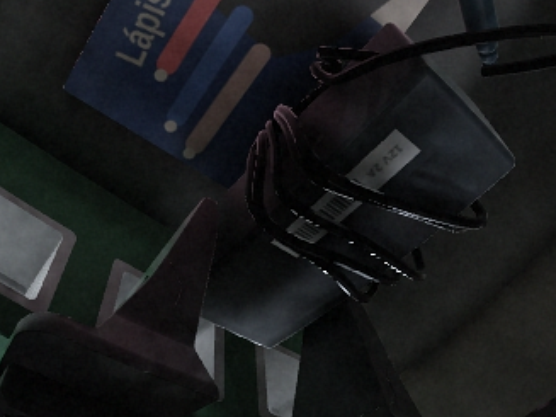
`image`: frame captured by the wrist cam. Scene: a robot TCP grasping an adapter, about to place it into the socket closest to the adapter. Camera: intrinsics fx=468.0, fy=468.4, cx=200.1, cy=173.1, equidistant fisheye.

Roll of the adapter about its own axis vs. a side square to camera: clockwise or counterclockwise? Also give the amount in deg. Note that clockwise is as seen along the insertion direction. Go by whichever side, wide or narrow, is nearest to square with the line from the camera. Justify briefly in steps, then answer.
Across its leading end, its midline runs from (177, 267) to (270, 314)
Square to the camera, that would run from (190, 248) to (262, 336)
So it's rolled about 34° counterclockwise
Answer: 34° counterclockwise
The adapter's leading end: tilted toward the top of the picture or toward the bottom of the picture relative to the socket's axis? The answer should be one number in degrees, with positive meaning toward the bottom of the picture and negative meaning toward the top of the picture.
-3
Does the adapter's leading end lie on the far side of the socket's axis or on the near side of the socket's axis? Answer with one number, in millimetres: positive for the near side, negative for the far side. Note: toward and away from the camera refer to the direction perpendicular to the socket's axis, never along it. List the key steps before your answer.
Leading end at (226, 292), socket at (166, 329)
Gap along the axis ≈ 18.1 mm
Pushed straight in, it lands at (193, 322)
Its miss has a component of 23.9 px to the far side
Scale that way ≈ 1.93 px/mm
Offset = 23.9 / 1.93 = 12.4 mm
Answer: -12.4
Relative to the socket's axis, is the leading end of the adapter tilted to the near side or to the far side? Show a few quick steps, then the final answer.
Leading end at (226, 292)
50 mm back along its center line: (338, 197)
If it were straight, that would be at (337, 185)
The difference has a component of 6.0 px to the near side
At about 0.95 px/mm, that's 6.0 / 0.95 = 6.3 mm
Its back end leans asin(6.3 / 50) = 7° that way, so its leading end points to the far side
Answer: Far side
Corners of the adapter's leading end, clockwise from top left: (183, 233), (270, 281), (269, 352), (170, 306)
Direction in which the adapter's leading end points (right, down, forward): [-0.56, 0.63, 0.53]
